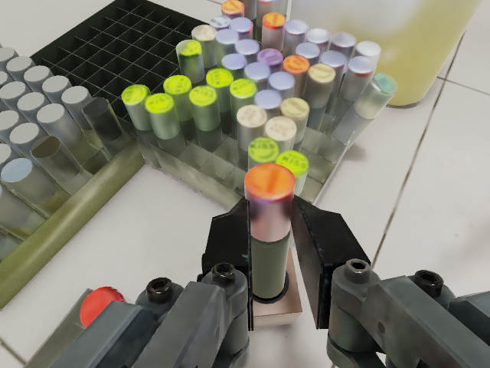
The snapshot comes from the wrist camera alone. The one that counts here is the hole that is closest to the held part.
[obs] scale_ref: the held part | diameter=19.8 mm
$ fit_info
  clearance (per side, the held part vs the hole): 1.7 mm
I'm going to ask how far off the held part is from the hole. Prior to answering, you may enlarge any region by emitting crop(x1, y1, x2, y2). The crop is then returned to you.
crop(180, 180, 360, 360)
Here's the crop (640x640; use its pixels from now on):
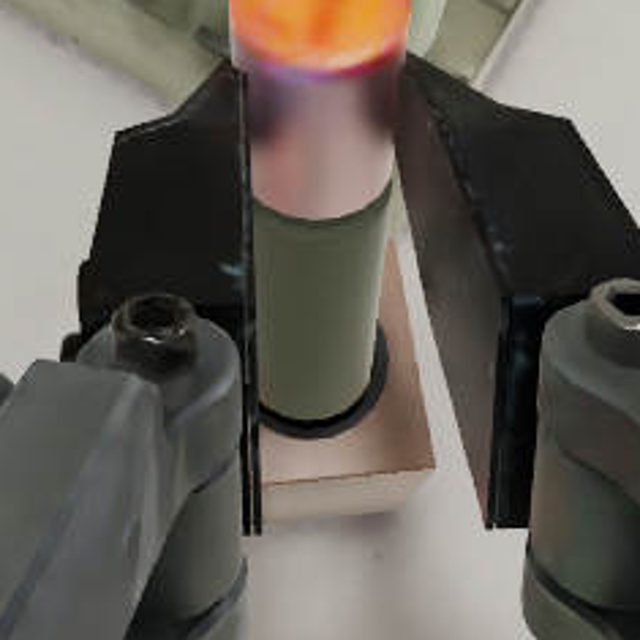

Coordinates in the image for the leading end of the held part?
(306, 365)

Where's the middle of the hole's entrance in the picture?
(307, 354)

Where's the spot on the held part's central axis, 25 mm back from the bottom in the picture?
(309, 273)

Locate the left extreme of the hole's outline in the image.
(234, 354)

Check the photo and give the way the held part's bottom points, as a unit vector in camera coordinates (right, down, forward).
[0.03, 0.73, 0.69]

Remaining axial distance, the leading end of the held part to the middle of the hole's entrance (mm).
Unclear when looking along the axis: about 0 to 12 mm. A look from the side would settle it.

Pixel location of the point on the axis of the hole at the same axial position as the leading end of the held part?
(309, 340)

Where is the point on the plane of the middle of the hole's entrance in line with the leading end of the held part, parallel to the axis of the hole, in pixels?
(303, 378)

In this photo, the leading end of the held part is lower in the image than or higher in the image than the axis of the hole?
Lower

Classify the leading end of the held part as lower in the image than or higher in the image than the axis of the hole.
Lower

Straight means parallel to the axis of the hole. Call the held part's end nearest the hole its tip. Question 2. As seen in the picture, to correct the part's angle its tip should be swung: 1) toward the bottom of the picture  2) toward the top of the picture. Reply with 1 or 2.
2

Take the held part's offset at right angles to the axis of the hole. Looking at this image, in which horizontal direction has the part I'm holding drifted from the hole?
To the left.

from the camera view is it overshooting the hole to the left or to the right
to the left
